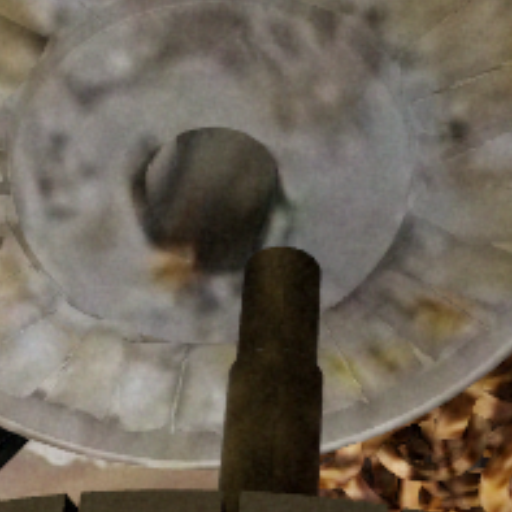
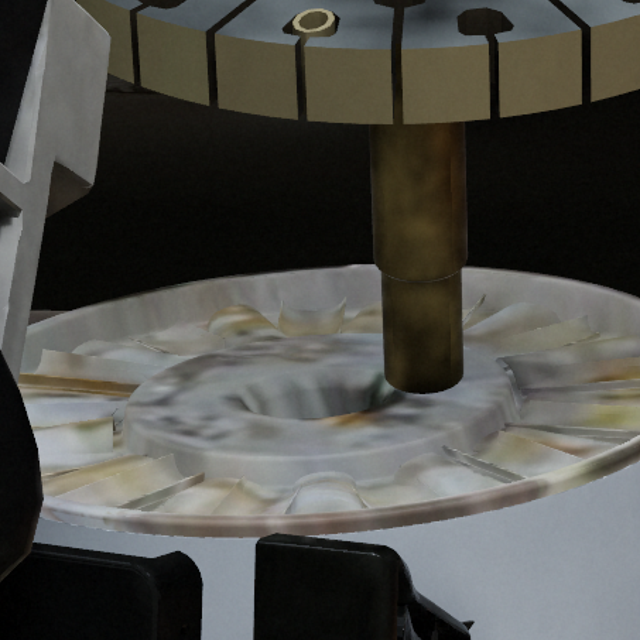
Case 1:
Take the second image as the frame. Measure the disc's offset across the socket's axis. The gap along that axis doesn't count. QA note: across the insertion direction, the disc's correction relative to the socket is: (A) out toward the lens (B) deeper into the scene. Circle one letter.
B

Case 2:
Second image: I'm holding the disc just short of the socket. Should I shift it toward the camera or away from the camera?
I should shift it away from the camera.

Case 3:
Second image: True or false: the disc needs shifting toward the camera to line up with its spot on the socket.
False

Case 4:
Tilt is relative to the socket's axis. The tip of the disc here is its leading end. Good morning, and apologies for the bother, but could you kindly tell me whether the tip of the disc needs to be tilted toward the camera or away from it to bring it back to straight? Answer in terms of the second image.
Toward

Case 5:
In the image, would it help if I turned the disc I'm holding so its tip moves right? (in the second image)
Yes

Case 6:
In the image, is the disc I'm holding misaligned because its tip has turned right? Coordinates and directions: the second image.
No

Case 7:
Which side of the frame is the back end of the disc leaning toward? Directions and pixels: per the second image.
Right

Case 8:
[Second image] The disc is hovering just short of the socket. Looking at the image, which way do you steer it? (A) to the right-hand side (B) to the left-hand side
B

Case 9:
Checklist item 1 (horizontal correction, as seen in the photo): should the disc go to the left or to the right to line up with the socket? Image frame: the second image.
Left

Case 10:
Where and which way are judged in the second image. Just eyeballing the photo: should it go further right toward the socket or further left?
It should go further left.
